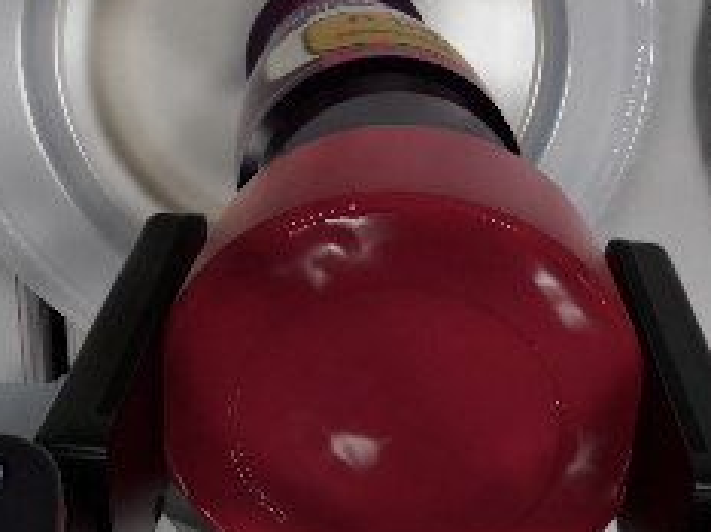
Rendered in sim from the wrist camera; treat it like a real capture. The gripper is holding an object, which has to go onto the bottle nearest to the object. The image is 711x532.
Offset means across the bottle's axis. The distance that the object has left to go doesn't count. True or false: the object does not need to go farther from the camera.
False
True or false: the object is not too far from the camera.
True
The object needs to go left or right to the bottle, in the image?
Right
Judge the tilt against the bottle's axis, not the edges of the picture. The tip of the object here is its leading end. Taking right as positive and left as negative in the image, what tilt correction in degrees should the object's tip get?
-9°
